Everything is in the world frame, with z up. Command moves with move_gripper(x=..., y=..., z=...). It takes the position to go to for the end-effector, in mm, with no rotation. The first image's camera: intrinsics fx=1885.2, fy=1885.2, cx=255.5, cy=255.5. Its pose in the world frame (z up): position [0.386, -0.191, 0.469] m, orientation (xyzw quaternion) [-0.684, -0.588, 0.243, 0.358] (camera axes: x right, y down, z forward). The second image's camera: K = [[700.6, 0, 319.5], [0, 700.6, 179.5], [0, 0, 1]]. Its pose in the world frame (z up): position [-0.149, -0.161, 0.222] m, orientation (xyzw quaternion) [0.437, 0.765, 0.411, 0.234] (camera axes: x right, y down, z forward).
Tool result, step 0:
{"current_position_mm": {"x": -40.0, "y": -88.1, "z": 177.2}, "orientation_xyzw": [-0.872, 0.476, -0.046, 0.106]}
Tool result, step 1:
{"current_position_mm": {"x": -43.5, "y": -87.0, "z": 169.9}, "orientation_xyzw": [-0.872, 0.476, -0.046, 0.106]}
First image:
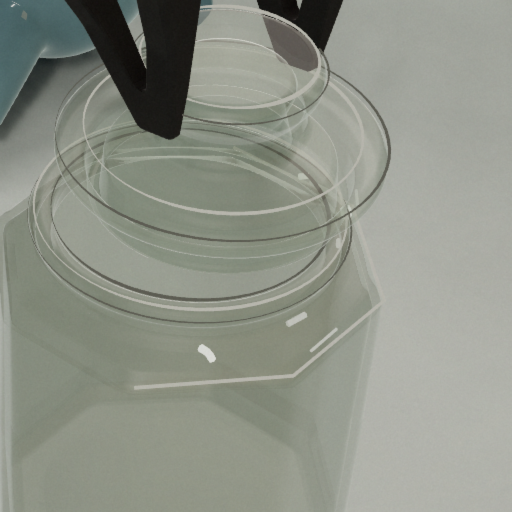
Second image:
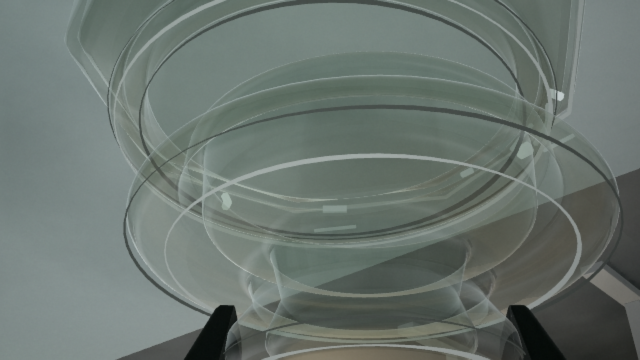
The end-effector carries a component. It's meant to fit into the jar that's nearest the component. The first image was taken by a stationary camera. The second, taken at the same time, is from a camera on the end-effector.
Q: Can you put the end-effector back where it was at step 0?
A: move_gripper(x=-40.0, y=-88.1, z=177.2)

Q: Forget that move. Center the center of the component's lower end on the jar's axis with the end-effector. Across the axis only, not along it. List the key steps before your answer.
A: Now at {"x": -43.5, "y": -87.0, "z": 169.9}
Move by {"x": 1.4, "y": -8.4, "z": 0.0}
x: -43.5 + 1.4 = -42.1
y: -87.0 - 8.4 = -95.4
z: 169.9 + 0.0 = 169.9
Answer: move_gripper(x=-42.1, y=-95.4, z=169.9)
